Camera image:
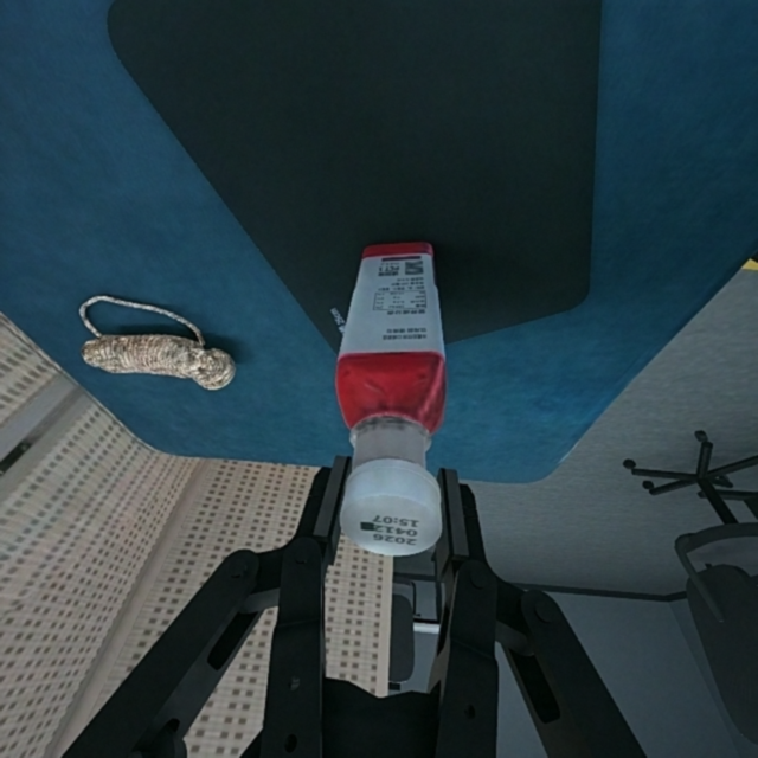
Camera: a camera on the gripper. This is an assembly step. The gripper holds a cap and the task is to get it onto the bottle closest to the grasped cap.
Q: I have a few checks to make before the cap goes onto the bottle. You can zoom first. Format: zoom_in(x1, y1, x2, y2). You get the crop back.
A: zoom_in(310, 380, 480, 550)
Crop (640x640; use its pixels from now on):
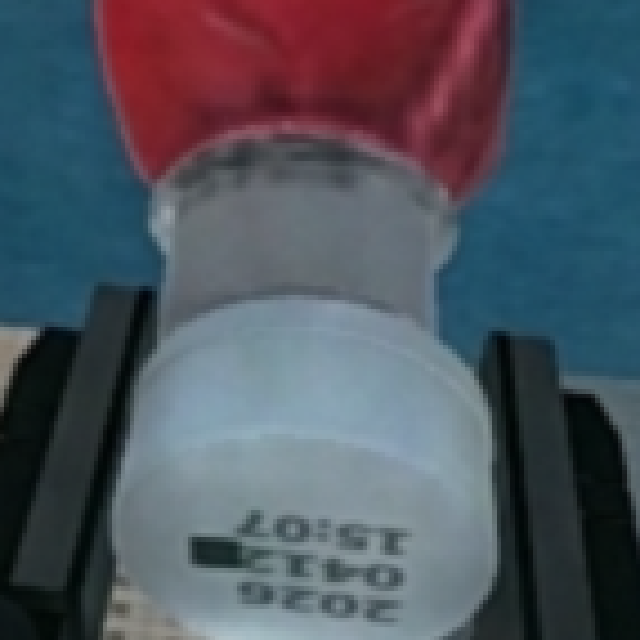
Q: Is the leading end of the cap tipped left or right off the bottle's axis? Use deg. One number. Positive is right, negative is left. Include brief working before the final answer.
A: Leading end at (310,421)
10 mm back along its center line: (304,501)
If it were straight, that would be at (305,513)
The difference has a component of 2.1 px left
At about 9.41 px/mm, that's 2.1 / 9.41 = 0.2 mm
Its tail end leans asin(0.2 / 10) = 1° that way, so its leading end points right
So: +1
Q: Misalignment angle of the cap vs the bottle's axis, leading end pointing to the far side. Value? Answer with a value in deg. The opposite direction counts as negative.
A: +15
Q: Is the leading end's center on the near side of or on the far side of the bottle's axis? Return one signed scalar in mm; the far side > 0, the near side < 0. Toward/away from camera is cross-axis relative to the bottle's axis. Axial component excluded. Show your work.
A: Leading end at (310,421), bottle at (295,353)
Gap along the axis ≈ 9.2 mm
Pushed straight on, it lands at (313,344)
Its miss has a component of 9.5 px to the near side
Scale that way ≈ 3.75 px/mm
Offset = 9.5 / 3.75 = 2.5 mm
So: -2.5
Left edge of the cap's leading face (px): (134,404)
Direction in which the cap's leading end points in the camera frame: [0.10, -0.53, 0.84]
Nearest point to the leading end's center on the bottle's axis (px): (291,428)
